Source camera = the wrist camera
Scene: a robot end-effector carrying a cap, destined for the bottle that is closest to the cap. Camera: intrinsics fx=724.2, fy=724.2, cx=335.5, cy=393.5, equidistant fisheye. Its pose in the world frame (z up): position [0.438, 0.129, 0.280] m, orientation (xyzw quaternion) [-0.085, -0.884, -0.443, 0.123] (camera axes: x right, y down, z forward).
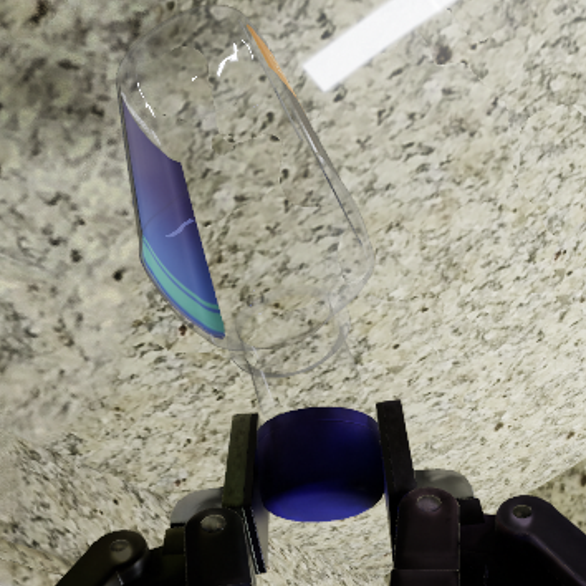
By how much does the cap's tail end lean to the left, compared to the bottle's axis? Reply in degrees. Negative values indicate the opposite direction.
13.6

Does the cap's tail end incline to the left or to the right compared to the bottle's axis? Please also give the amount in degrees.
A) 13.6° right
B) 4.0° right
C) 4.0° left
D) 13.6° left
D

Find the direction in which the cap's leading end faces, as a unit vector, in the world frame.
[-0.22, -0.16, -0.96]

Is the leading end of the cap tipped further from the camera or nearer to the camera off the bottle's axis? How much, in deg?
7.6° nearer

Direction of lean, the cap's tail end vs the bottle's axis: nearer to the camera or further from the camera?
further

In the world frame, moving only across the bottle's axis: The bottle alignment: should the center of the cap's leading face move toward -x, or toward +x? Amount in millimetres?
1 mm -x

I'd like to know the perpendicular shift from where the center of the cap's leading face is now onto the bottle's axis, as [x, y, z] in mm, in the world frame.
[-0.6, -8.9, 0.0]

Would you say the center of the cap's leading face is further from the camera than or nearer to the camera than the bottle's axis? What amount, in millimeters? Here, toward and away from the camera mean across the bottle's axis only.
9 mm further

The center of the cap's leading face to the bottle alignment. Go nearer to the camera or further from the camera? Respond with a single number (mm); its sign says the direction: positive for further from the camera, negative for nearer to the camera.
-9

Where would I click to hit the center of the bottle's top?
[291, 340]

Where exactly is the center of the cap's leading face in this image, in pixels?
[317, 433]

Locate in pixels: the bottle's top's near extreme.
[278, 302]

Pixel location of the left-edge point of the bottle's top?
[236, 360]

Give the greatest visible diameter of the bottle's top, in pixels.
116

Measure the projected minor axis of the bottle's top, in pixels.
75

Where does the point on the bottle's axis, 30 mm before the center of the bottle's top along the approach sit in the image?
[324, 433]

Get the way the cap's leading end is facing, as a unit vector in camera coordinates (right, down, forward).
[-0.08, -0.88, 0.46]

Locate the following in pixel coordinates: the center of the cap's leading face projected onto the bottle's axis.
[317, 412]

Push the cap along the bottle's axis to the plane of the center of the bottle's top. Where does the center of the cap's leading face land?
[292, 362]

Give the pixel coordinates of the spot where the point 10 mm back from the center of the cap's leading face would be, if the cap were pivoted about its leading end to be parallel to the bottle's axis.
[328, 466]
